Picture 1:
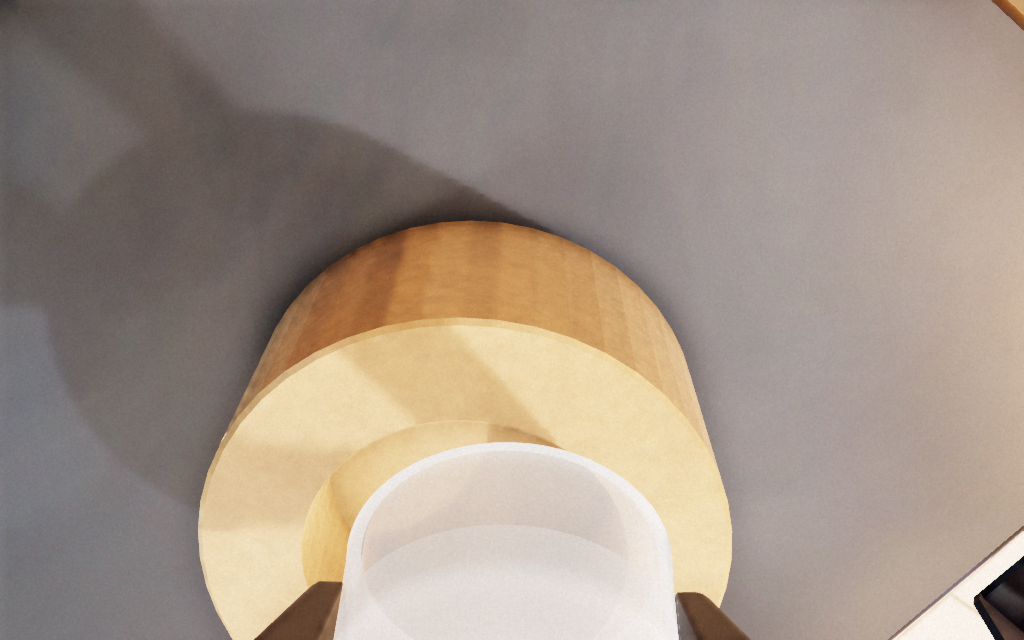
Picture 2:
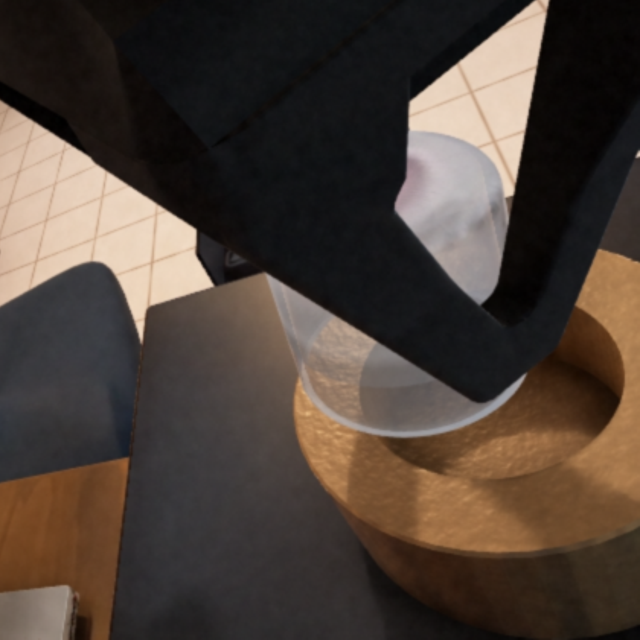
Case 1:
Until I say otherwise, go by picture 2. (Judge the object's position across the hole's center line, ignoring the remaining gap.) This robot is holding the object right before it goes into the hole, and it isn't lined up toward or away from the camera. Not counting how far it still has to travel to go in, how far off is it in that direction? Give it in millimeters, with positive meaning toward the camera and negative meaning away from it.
-1 mm

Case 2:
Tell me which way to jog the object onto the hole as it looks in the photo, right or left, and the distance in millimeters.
Right, 9 millimeters

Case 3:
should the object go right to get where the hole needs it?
yes

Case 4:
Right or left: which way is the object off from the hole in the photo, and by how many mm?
Left, 9 mm

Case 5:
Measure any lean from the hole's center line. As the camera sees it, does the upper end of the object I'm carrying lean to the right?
Yes

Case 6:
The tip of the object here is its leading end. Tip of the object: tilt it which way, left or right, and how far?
7° to the right

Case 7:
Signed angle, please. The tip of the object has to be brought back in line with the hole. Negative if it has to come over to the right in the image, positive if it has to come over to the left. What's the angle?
-7°

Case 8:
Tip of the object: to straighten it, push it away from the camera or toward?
Away

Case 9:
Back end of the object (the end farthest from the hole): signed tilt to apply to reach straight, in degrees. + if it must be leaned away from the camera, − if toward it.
-3°

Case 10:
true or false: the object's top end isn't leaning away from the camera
false
